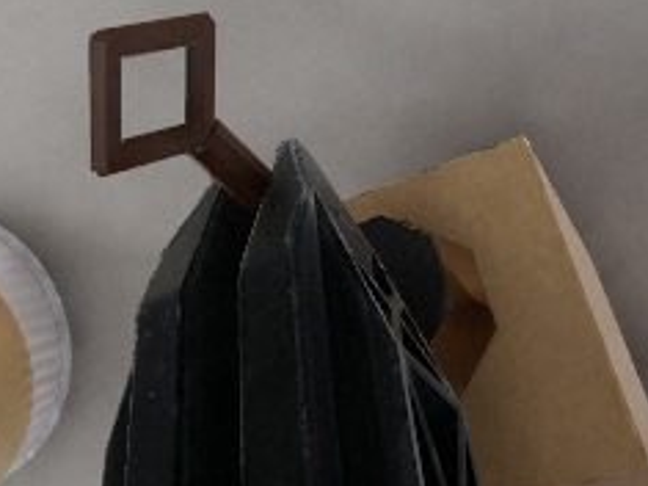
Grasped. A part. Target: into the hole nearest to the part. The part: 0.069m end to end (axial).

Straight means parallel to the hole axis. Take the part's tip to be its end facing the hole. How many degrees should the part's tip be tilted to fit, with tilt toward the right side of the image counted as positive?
-5°

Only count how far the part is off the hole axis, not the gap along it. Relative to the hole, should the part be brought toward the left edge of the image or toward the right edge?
It should be brought toward the right edge.

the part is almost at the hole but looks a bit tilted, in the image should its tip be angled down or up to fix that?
its tip should be angled up.

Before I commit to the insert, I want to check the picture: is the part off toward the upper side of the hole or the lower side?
It's off toward the upper side in the picture.

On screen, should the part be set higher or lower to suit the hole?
lower
